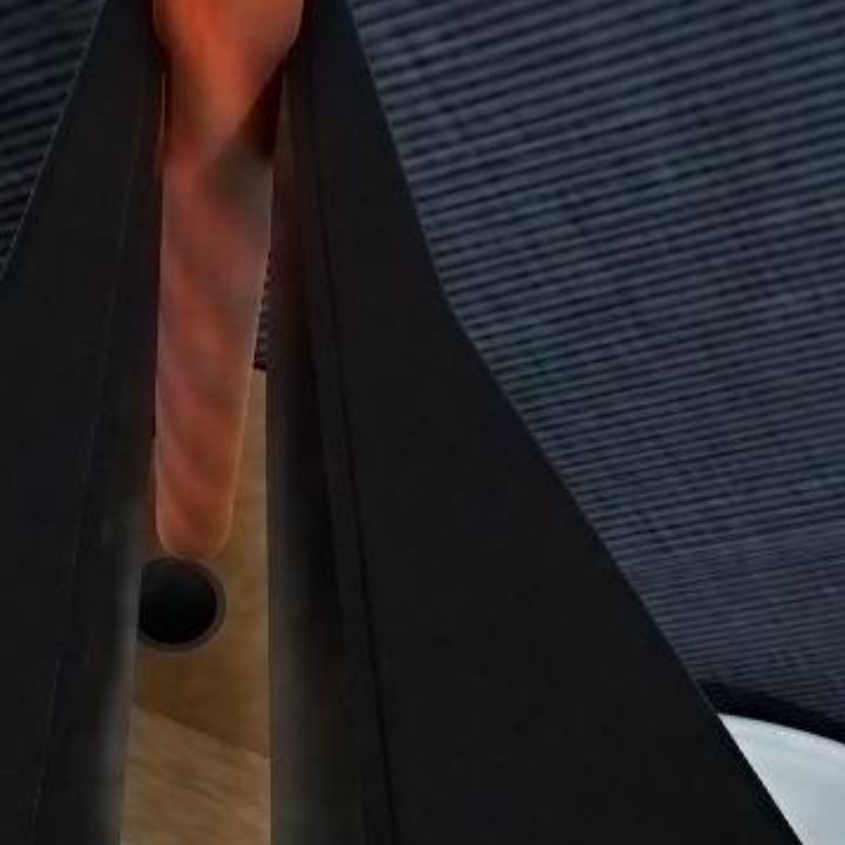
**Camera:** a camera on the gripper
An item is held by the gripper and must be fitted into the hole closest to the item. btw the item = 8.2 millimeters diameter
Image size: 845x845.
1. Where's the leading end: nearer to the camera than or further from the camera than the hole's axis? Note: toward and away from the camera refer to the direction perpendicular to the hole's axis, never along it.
Nearer

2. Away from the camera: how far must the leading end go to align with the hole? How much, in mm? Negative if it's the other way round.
0.8

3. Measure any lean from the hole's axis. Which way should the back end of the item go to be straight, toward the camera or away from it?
Away from the camera, by 15°.

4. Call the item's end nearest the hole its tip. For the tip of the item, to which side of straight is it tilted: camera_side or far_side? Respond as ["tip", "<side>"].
["tip", "far_side"]

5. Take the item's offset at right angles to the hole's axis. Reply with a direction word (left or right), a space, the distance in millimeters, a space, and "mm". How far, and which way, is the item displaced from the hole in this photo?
right 2.2 mm

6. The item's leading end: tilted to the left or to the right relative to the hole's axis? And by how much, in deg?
0°
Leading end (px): [193, 526]
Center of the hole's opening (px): [173, 603]
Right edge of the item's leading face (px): [230, 527]
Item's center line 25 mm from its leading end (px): [196, 470]
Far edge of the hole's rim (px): [174, 564]
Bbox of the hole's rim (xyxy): [129, 564, 217, 644]
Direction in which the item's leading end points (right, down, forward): [0.05, 0.36, 0.93]
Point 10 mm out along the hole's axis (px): [173, 565]
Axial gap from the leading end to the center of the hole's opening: 21.2 mm
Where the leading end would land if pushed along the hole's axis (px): [191, 610]
